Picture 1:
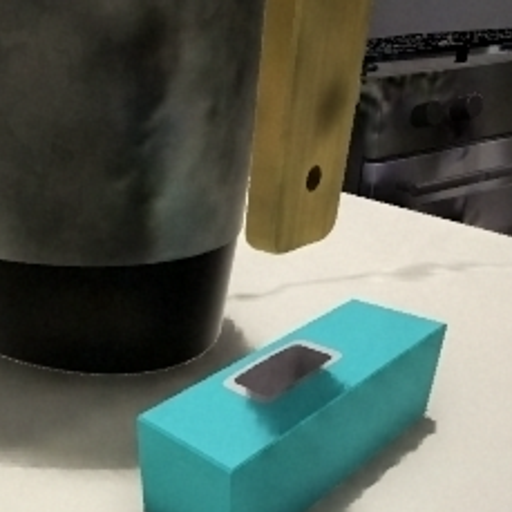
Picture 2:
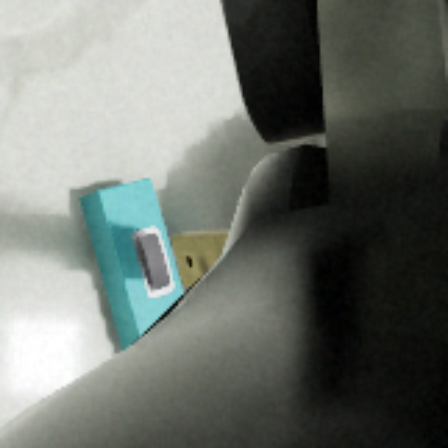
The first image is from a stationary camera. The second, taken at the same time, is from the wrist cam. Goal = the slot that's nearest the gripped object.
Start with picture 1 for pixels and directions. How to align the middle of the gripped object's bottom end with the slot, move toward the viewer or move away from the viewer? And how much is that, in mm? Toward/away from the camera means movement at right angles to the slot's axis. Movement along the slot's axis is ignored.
Toward, 1.1 mm

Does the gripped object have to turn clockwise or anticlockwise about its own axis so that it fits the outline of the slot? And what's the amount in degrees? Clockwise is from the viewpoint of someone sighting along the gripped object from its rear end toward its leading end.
0 deg

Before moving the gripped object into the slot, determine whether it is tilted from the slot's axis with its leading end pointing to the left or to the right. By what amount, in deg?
Left, 3 deg

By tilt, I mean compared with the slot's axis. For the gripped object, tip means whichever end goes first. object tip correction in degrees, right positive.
3

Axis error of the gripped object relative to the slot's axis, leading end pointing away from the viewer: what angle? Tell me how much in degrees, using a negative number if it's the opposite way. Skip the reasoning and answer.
-2

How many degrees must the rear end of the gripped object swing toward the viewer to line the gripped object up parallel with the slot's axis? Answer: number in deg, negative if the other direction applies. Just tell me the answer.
+2

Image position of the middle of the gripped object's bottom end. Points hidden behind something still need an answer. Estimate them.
[287, 245]

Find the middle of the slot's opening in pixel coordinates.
[282, 368]

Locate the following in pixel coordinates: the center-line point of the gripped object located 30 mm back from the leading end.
[307, 85]

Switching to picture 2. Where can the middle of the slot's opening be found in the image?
[153, 261]

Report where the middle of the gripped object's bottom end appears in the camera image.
[183, 258]

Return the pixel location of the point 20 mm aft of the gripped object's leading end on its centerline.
[204, 259]

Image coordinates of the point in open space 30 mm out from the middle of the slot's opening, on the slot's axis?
[181, 258]

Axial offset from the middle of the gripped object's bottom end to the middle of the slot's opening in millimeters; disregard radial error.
29.2 mm

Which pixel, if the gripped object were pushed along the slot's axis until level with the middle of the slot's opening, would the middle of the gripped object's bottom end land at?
[157, 261]

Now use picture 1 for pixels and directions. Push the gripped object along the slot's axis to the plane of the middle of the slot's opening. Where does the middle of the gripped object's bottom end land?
[278, 365]
